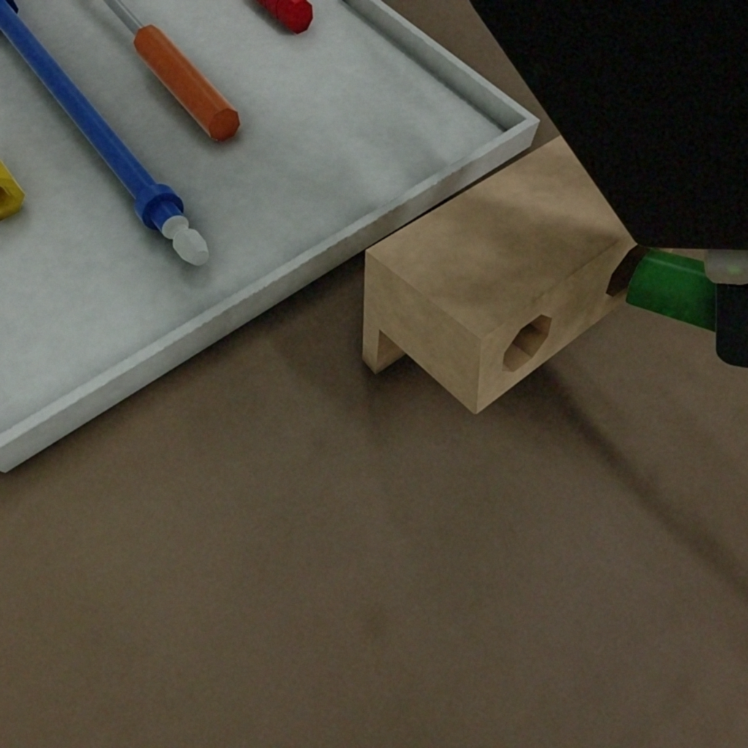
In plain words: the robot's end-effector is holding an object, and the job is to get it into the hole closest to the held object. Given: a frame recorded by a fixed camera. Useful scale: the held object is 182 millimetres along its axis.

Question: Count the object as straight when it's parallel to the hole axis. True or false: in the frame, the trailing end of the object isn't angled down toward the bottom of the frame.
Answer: True
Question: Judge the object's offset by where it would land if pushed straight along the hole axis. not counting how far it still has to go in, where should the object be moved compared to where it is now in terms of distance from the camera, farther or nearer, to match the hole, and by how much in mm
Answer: nearer, 3.9 mm
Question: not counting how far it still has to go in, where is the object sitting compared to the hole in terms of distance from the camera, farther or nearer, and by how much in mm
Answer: farther, 3.9 mm
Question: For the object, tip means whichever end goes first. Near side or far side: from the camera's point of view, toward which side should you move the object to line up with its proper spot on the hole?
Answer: Near side
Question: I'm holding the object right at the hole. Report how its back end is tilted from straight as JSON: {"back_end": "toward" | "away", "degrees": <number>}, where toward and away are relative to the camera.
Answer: {"back_end": "away", "degrees": 3}
